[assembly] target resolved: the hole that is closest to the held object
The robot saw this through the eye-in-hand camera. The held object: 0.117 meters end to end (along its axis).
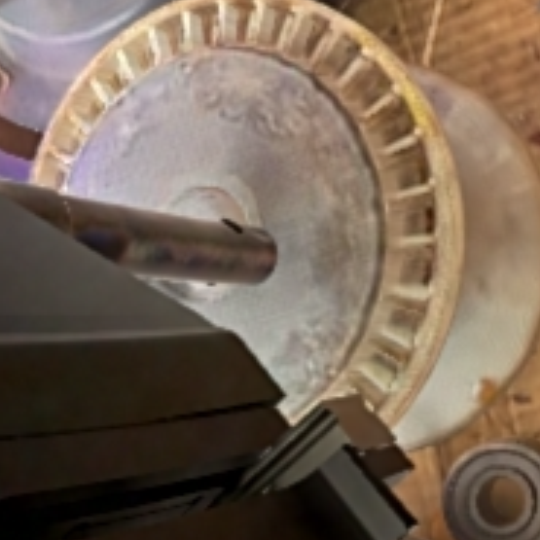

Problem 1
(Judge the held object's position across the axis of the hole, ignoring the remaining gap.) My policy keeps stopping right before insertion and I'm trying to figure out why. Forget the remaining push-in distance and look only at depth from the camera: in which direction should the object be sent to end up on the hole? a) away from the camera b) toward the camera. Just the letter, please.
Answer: a
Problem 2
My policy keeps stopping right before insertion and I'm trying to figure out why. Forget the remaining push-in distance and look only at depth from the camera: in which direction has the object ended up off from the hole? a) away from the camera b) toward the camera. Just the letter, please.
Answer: b
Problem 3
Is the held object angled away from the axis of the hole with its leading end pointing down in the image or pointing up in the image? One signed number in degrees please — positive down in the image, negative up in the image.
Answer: 1
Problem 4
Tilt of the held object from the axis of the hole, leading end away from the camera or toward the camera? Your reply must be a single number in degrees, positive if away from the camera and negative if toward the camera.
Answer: -1
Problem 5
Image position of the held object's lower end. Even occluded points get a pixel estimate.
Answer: (253, 256)
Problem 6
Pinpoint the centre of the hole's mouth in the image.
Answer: (201, 242)
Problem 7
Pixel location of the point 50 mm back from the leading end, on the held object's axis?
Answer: (109, 238)
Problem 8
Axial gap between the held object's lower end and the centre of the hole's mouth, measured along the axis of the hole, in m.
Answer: 0.0002 m
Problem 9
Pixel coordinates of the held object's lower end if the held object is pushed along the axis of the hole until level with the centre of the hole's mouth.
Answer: (253, 256)
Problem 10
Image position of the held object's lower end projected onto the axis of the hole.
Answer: (201, 242)
